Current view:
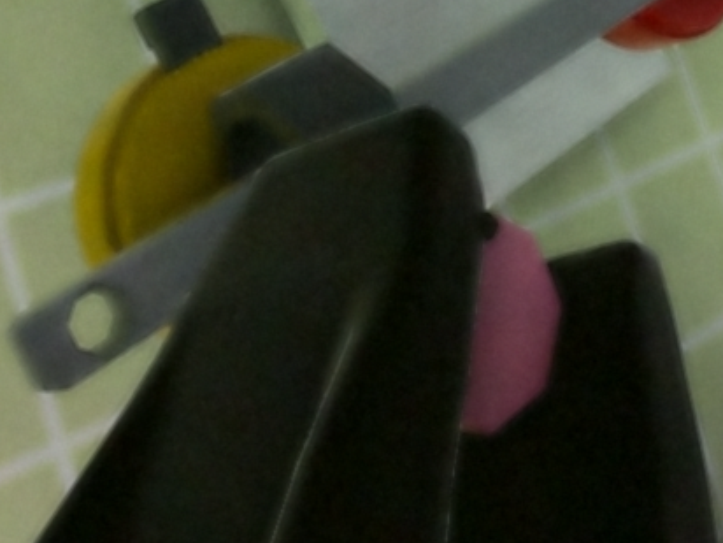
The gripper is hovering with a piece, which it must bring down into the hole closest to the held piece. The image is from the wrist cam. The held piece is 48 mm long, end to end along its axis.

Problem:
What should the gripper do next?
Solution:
Swing the piece's tail end 7.2° toward the camera, pivoting on its leading end. Move the piece 3.6 mm toward the camera. Then slide it straight in.

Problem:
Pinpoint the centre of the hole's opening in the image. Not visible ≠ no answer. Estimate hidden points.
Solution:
[101, 320]

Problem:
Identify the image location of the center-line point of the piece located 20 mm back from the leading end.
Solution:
[281, 314]

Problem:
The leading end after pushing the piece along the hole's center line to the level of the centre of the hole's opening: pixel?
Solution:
[133, 315]
